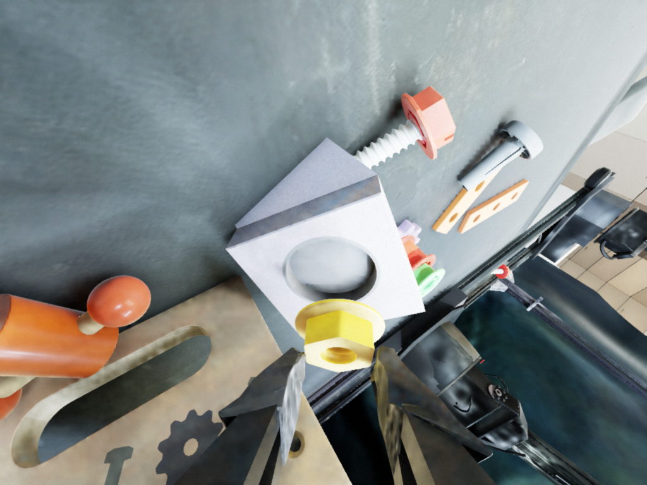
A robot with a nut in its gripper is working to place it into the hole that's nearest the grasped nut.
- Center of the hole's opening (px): (330,275)
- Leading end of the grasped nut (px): (339,324)
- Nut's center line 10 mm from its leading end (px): (338,349)
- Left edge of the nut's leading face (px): (295,321)
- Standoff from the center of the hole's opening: 22.1 mm
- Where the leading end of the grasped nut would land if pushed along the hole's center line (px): (340,282)
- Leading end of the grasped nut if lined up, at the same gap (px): (327,316)
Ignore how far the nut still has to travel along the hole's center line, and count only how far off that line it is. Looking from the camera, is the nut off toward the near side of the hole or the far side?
Far side
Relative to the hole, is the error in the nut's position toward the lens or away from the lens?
Away from the lens
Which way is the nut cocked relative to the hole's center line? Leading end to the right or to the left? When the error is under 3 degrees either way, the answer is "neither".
neither
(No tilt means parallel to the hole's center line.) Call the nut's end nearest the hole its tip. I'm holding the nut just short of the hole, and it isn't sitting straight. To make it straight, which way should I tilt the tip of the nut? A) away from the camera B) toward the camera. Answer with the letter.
A
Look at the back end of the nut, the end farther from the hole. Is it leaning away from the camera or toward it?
Away
